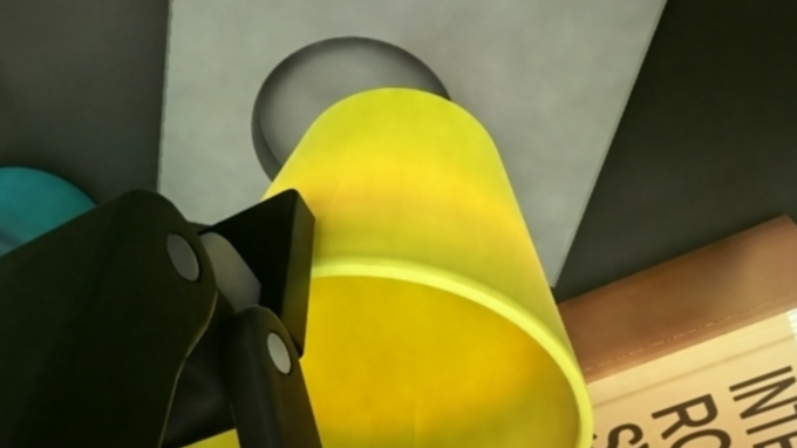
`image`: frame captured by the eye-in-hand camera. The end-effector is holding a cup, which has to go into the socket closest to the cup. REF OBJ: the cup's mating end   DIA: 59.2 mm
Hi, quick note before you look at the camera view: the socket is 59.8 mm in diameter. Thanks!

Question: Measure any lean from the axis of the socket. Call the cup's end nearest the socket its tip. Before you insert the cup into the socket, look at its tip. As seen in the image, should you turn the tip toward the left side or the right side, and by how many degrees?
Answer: The left side, 3 degrees
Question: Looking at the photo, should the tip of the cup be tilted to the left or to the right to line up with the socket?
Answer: To the left.
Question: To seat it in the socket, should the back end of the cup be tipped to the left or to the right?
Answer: right
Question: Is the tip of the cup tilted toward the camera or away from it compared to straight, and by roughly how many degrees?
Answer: Toward the camera, 4°
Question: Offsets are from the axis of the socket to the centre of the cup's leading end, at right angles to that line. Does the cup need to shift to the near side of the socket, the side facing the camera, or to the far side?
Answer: near
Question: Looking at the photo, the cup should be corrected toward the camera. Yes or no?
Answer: Yes
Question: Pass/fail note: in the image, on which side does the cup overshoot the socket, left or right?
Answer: Right
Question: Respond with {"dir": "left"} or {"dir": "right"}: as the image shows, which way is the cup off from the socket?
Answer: {"dir": "right"}
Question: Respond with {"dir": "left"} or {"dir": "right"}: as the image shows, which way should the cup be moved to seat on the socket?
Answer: {"dir": "left"}
